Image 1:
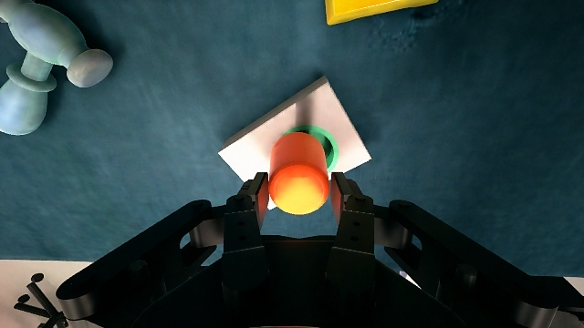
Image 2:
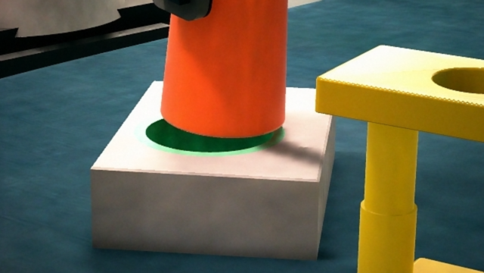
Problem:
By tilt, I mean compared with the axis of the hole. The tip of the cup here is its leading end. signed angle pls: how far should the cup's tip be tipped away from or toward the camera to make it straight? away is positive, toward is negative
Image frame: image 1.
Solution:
-4.9°
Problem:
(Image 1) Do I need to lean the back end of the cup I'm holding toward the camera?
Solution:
No.
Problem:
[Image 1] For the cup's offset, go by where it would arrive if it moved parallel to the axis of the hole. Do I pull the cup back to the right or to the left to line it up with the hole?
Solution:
right
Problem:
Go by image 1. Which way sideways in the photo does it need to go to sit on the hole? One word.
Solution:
right
